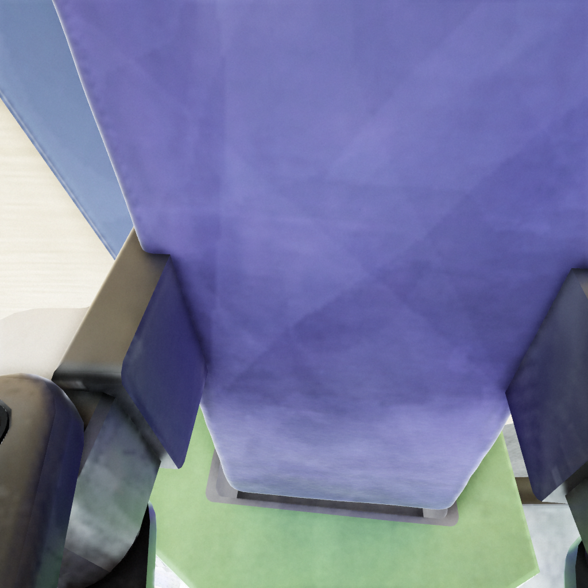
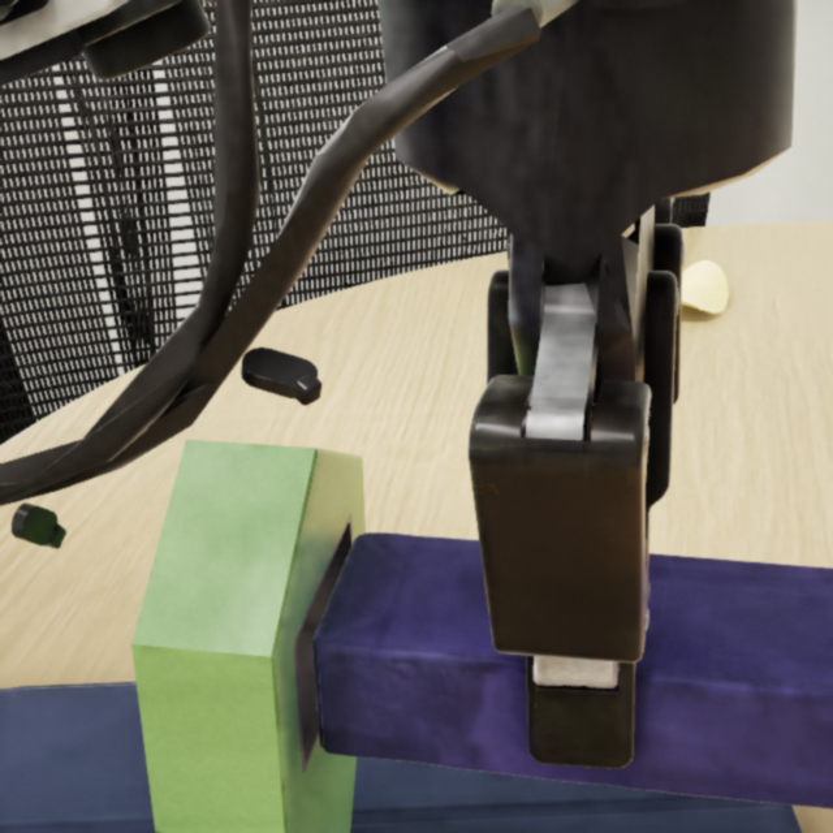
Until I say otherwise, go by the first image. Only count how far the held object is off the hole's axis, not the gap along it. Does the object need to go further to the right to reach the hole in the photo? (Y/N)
N
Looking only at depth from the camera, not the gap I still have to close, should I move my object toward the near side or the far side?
Toward the far side.
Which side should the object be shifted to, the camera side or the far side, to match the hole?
The far side, 1.7 mm.
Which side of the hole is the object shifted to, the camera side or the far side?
The camera side, 1.7 mm.
